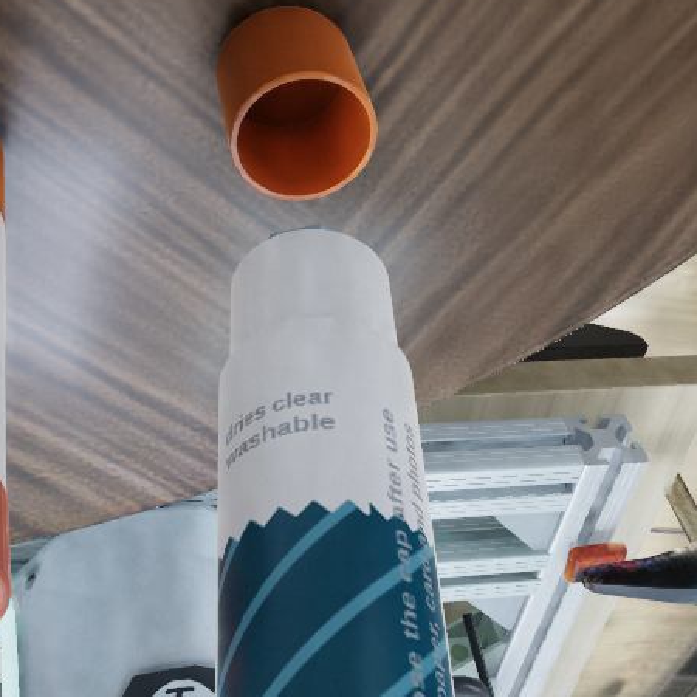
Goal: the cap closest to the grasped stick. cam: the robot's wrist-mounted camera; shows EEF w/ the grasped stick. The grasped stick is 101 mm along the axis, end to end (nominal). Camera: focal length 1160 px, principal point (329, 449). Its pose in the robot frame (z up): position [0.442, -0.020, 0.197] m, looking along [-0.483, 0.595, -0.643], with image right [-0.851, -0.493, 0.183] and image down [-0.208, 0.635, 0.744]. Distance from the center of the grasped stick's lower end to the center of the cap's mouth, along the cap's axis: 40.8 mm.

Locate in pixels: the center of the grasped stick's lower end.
(309, 273)
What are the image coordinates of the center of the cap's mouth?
(304, 139)
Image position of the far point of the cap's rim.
(318, 192)
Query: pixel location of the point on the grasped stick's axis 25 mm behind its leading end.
(316, 397)
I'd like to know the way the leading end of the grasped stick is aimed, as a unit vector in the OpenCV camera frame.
[-0.05, -0.76, 0.64]
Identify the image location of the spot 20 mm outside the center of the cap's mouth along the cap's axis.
(324, 209)
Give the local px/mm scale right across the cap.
5.7
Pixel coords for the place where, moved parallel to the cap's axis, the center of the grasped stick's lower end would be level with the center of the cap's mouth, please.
(268, 119)
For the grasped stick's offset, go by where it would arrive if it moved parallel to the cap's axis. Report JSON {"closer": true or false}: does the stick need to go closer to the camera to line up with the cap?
{"closer": false}
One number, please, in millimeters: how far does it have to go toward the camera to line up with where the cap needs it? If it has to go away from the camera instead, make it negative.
-6 mm
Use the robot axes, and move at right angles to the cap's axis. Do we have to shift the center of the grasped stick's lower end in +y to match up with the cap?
Yes
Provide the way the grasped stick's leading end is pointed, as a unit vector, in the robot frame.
[-0.11, -0.08, -0.99]
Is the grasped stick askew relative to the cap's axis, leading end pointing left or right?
Right
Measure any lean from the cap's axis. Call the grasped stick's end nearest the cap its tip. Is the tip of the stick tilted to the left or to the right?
The tip is tilted to the right.
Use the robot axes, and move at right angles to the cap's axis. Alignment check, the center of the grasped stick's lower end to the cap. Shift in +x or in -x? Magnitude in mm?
-x, 8 mm
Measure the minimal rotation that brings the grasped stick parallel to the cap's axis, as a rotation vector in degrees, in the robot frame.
[4, -6, 0]
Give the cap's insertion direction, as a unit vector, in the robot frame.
[0.00, 0.00, -1.00]
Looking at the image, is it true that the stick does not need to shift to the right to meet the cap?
No
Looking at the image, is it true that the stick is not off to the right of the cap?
Yes
